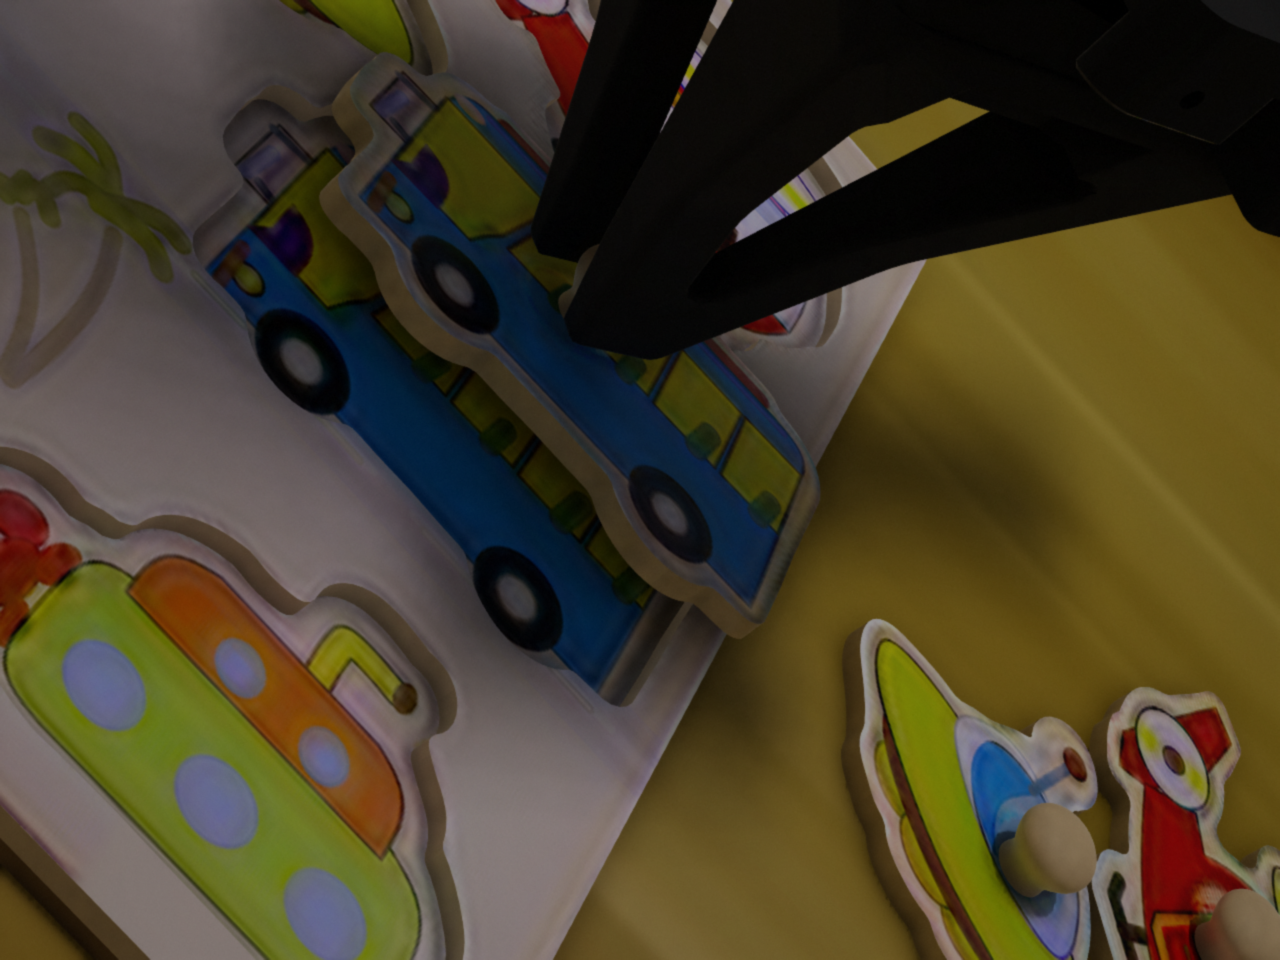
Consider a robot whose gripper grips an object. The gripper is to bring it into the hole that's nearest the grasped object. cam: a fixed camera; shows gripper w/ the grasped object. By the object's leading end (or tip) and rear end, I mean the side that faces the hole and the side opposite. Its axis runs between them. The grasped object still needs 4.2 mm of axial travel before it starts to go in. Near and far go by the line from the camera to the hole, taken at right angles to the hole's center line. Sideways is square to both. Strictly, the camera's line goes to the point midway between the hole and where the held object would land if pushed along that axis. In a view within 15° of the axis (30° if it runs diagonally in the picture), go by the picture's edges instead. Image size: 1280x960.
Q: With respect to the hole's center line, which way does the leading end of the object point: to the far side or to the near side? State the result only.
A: Near side
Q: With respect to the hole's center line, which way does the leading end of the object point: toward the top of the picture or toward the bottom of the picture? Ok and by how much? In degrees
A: 2° down
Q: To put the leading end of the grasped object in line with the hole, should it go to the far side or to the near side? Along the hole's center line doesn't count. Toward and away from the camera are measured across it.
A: Near side
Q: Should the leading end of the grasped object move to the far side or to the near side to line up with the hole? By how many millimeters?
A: 15 mm to the near side
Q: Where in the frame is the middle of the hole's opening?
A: (458, 375)
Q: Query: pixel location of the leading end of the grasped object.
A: (558, 336)
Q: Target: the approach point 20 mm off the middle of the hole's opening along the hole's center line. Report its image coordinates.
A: (570, 287)
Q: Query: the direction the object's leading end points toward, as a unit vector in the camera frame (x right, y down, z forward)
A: [-0.69, 0.55, 0.47]
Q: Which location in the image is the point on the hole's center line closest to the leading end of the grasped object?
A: (481, 357)
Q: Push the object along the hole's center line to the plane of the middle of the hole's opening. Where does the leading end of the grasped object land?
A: (535, 353)
